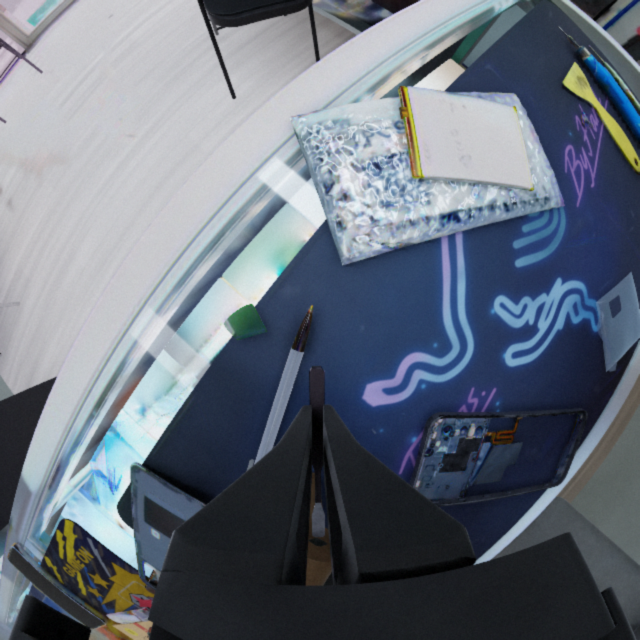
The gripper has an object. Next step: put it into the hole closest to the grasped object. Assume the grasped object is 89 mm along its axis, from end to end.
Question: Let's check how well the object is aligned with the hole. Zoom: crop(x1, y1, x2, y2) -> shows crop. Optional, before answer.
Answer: crop(260, 480, 360, 580)
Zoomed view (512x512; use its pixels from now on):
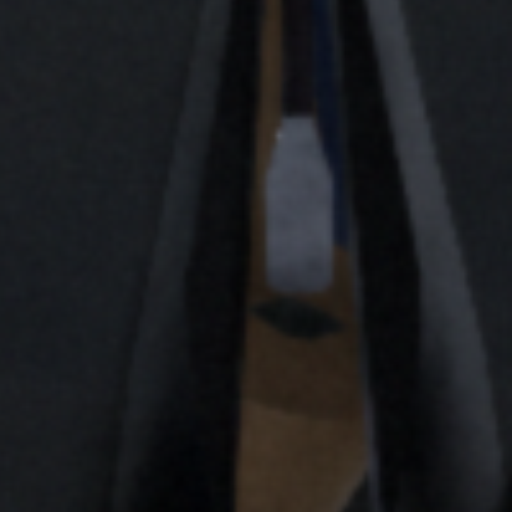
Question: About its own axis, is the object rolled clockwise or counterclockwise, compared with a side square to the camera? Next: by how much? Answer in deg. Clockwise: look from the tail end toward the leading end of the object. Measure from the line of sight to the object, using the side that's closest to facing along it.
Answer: Unclear from this view: probably between 16° clockwise and 13° counterclockwise. I'd look again from closer, or from another side.
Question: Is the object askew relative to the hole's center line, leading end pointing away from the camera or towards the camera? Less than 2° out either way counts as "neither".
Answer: away
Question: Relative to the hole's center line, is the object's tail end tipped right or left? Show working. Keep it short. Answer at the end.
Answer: Leading end at [300, 291]
30 mm back along its center line: [297, 72]
If it were straight, that would be at [408, 67]
The difference has a component of 96.9 px left
At about 11.64 px/mm, that's 96.9 / 11.64 = 8.3 mm
Its tail end leans asin(8.3 / 30) = 16° that way, so its leading end points right
=> left
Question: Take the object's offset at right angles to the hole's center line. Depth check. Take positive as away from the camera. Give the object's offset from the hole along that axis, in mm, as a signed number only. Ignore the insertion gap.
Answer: +1.9
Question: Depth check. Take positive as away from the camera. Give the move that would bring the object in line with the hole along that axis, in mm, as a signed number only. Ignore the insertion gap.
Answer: -1.9
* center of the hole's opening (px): [297, 318]
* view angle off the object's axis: 40°
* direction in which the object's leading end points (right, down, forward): [0.00, 0.98, 0.17]
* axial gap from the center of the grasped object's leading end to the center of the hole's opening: 1.8 mm
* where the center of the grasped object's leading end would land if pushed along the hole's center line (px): [294, 303]
